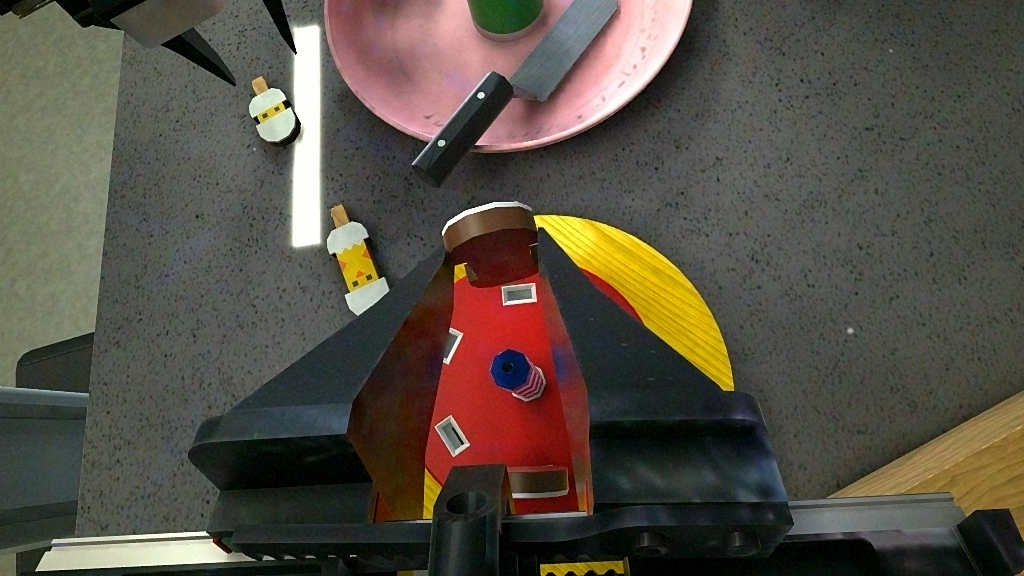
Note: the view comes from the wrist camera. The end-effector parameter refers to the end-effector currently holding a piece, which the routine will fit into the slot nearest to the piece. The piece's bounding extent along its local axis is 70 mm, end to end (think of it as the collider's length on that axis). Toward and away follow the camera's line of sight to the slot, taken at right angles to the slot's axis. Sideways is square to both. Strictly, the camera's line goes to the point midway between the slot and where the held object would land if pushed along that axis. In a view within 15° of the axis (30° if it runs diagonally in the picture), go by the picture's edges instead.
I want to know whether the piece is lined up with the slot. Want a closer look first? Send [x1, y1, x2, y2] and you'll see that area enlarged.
[470, 220, 570, 320]
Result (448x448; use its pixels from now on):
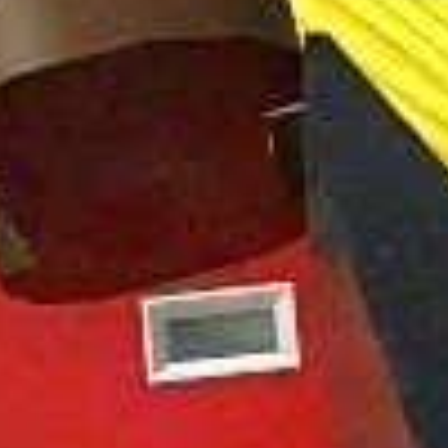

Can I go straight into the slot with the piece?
Not yet. Turn the piece 9° clockwise, as seen from its back end. Then push it straight in.

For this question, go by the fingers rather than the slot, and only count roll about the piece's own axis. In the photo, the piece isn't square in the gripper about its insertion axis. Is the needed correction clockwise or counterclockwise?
Clockwise

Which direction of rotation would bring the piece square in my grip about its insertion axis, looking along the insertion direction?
Clockwise
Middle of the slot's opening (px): (220, 332)
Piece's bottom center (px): (194, 279)
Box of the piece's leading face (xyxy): [148, 258, 240, 300]
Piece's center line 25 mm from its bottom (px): (157, 202)
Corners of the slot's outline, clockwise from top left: (153, 308), (281, 294), (287, 356), (158, 370)
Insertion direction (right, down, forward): [0.13, 0.25, 0.96]
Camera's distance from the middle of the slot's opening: 23.0 cm
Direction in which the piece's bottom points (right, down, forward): [0.11, 0.22, 0.97]
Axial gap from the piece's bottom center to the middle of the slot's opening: 17.6 mm
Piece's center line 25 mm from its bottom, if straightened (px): (153, 193)
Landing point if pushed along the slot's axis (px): (218, 329)
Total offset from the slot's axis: 0.4 mm
